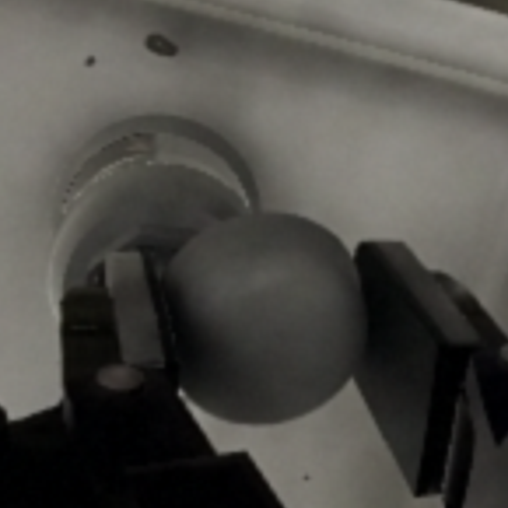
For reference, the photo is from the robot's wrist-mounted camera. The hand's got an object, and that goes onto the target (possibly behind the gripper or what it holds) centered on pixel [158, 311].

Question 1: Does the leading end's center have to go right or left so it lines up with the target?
left
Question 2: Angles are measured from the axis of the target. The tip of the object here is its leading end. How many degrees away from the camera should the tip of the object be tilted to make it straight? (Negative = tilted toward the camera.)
15°
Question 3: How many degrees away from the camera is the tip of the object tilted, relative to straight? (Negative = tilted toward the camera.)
-15°
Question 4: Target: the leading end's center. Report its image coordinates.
(257,307)
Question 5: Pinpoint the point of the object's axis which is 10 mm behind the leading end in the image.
(270,345)
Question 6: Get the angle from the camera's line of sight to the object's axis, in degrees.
33
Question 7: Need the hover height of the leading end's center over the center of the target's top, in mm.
9
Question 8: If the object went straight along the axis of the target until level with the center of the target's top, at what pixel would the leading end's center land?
(252,291)
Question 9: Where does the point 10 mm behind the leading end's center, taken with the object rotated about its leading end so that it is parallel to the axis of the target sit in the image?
(264,328)
